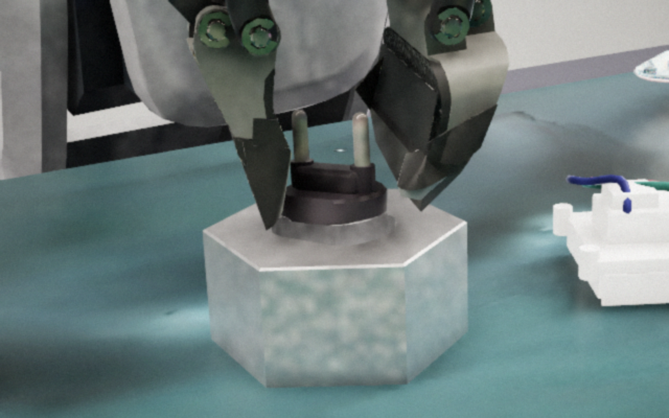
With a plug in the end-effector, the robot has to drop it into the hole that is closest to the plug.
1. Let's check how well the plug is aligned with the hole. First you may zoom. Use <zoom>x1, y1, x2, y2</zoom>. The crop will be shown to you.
<zoom>220, 60, 430, 270</zoom>
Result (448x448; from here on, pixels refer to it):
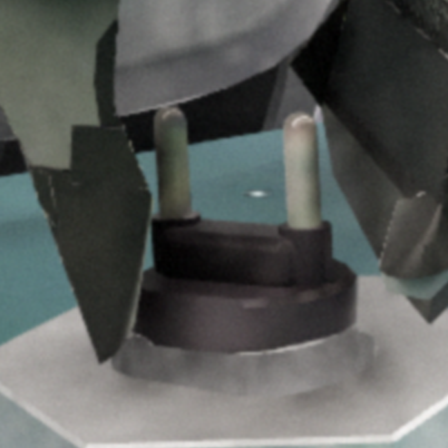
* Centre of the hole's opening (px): (244, 352)
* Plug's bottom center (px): (245, 328)
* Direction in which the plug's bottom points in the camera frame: [0.05, 0.97, 0.24]
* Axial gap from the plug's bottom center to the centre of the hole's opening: 3.3 mm
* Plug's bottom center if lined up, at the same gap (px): (243, 328)
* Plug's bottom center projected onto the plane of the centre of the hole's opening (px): (246, 352)
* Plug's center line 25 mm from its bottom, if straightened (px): (236, 136)
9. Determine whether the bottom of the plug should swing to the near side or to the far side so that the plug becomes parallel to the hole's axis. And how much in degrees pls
Far side, 4°
